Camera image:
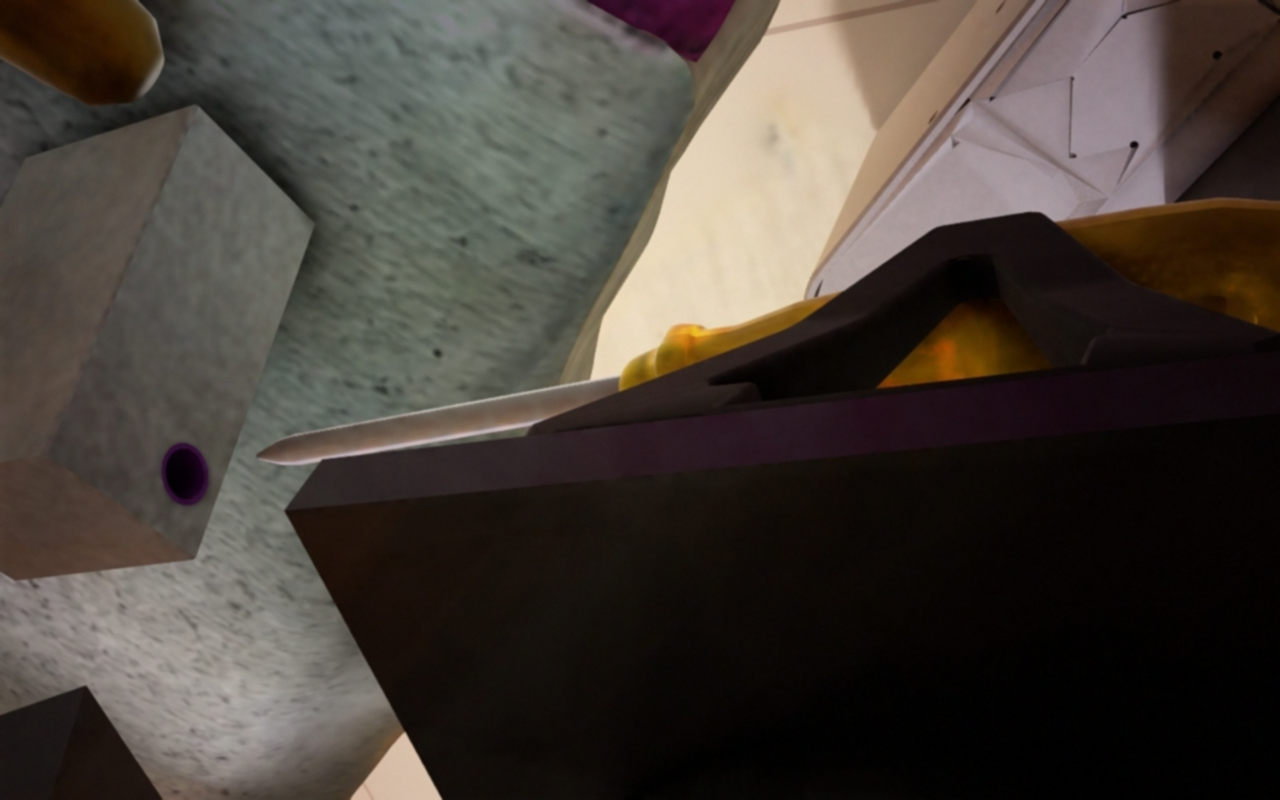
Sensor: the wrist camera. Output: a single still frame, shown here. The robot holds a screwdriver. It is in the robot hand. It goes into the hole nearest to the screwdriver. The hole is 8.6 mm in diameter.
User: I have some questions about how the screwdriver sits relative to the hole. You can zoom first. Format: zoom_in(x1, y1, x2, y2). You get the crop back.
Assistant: zoom_in(130, 340, 430, 640)
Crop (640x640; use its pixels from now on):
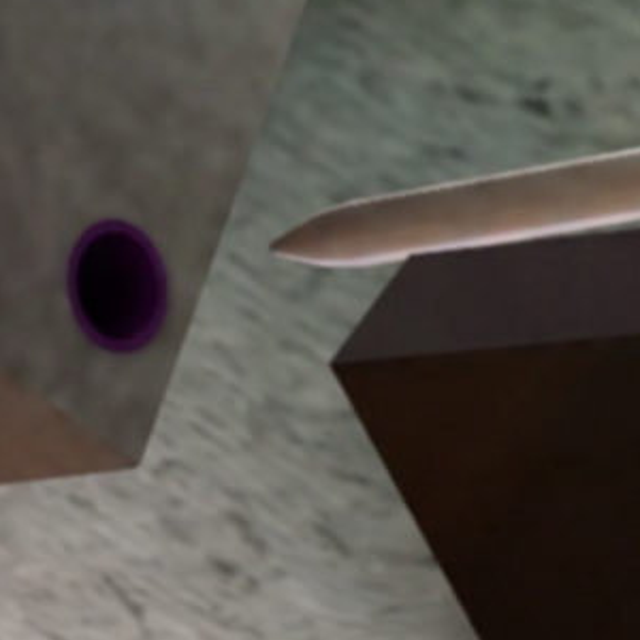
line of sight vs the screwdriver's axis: 49°
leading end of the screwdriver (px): [273, 248]
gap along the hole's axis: 11.9 mm
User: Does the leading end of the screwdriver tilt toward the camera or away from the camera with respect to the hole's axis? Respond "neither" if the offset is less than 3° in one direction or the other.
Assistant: neither
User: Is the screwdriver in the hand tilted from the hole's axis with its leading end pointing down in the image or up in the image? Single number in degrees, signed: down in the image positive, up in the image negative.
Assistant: 1
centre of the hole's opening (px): [118, 286]
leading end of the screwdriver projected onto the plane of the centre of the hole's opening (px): [161, 266]
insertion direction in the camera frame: [-0.87, 0.14, 0.47]
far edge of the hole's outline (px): [158, 279]
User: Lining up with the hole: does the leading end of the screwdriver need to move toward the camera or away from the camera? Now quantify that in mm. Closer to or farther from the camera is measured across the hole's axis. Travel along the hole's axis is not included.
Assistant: toward, 4.9 mm
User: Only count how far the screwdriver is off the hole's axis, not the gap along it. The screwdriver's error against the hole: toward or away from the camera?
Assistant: Away
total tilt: 1°
